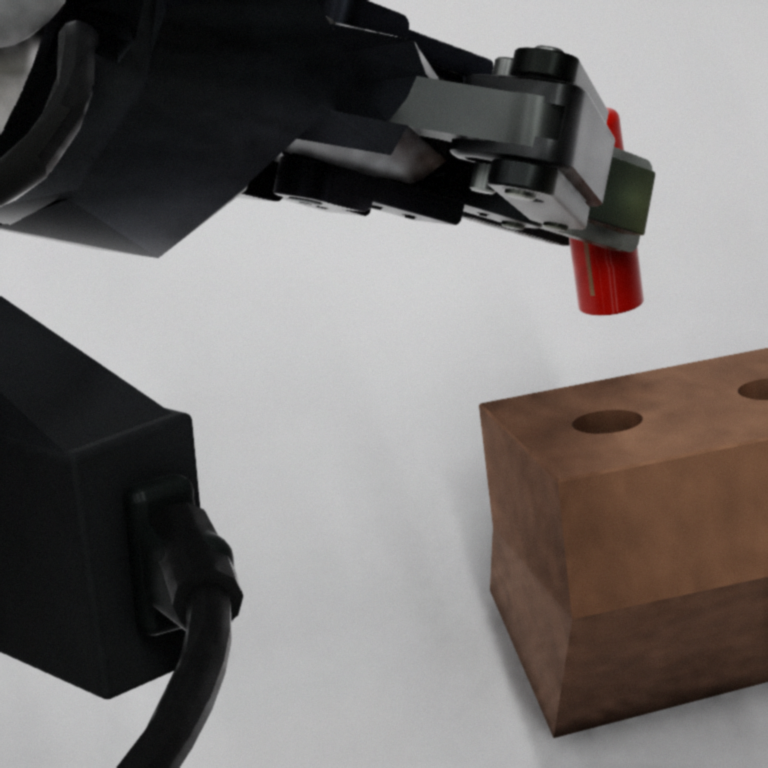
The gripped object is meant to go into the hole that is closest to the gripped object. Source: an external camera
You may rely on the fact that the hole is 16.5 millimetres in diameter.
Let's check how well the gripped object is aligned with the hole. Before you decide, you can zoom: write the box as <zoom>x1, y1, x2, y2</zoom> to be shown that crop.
<zoom>498, 230, 768, 500</zoom>
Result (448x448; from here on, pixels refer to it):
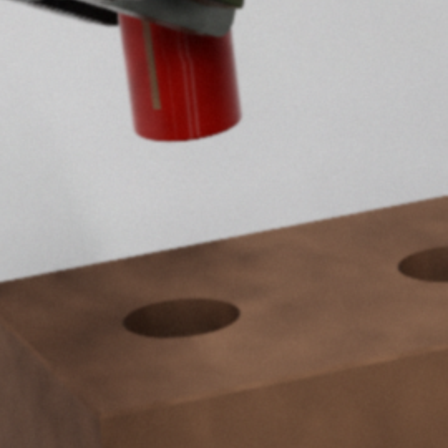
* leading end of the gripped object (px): (188, 124)
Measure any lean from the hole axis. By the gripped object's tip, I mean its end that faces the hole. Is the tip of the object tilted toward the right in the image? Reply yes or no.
yes
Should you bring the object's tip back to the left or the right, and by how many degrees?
The left, 2°
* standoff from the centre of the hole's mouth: 25 mm
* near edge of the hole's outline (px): (182, 337)
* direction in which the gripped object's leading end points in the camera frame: [0.17, 0.93, 0.33]
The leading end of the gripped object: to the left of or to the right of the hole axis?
right
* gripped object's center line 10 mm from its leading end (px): (179, 57)
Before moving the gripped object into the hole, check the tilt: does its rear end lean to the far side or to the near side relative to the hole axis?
near side
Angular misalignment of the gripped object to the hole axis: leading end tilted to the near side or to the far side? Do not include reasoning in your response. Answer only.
far side
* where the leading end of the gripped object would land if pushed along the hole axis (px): (203, 292)
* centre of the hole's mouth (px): (181, 317)
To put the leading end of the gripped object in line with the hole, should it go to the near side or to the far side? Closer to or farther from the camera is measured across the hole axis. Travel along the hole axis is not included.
near side
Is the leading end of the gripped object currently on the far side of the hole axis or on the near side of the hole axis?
far side
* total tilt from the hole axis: 3°
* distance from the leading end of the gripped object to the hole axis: 11 mm
